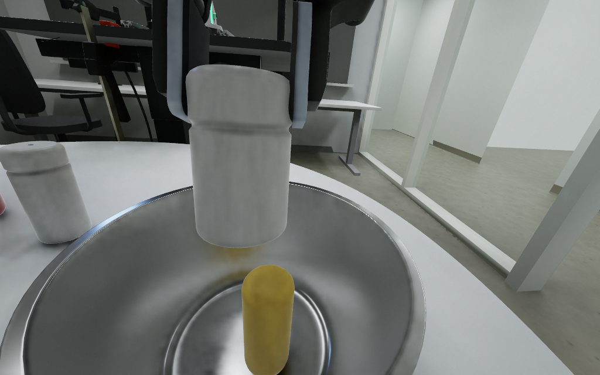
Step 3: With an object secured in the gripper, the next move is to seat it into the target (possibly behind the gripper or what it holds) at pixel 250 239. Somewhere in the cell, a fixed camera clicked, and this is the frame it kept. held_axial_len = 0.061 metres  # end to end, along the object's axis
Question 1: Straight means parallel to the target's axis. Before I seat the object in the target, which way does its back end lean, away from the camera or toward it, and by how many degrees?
Away from the camera, by 8 degrees.

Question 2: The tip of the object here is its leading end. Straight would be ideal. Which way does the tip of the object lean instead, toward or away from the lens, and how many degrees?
Toward the lens, 8°

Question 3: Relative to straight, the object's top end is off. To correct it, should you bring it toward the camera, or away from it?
toward

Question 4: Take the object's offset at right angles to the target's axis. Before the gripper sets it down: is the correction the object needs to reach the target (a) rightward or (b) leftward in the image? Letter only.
a

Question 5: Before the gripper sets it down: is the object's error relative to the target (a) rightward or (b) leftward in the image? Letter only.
b

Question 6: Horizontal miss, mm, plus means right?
-3.1 mm

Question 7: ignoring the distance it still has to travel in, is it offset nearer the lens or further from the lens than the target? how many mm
nearer the lens, 6.4 mm

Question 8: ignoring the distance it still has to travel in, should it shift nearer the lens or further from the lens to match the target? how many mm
further from the lens, 6.4 mm

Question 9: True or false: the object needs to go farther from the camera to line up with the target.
True
